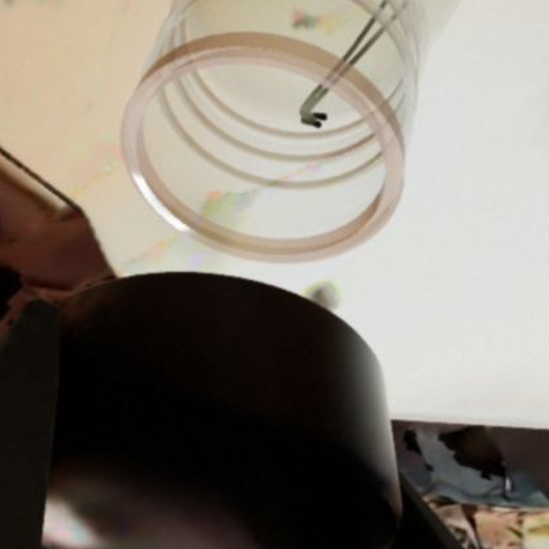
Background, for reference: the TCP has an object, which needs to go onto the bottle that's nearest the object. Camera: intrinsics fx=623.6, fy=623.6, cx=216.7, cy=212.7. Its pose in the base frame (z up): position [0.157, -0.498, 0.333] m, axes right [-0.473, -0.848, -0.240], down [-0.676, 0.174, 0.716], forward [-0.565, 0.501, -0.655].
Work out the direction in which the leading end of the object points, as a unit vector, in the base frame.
[0.02, 0.18, -0.98]

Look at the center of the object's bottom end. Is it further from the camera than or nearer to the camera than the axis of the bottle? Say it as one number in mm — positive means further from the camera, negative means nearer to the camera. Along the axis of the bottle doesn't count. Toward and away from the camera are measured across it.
17

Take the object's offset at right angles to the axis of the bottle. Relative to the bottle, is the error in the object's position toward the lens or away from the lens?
Away from the lens

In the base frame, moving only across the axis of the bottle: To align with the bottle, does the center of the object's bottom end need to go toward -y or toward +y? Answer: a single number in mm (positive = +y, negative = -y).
-9

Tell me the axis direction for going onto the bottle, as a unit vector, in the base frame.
[0.00, 0.00, -1.00]

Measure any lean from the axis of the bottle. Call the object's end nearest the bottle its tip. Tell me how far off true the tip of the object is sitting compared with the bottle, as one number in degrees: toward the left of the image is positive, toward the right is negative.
9°

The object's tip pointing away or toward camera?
away

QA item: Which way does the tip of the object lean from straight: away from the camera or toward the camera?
The tip leans 6° away from the camera.

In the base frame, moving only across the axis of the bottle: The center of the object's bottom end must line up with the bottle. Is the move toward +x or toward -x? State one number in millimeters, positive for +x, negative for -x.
14

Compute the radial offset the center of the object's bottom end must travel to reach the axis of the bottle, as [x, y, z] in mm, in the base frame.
[14.1, -9.4, 0.0]
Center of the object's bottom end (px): (201, 388)
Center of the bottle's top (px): (254, 174)
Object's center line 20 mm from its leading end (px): (187, 527)
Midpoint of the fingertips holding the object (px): (205, 406)
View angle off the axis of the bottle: 45°
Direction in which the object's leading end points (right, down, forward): [0.07, -0.68, 0.73]

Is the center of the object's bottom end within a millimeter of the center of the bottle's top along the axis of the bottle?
No
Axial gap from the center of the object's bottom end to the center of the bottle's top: 30 mm
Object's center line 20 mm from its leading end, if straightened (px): (162, 526)
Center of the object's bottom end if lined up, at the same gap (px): (209, 329)
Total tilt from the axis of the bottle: 11°
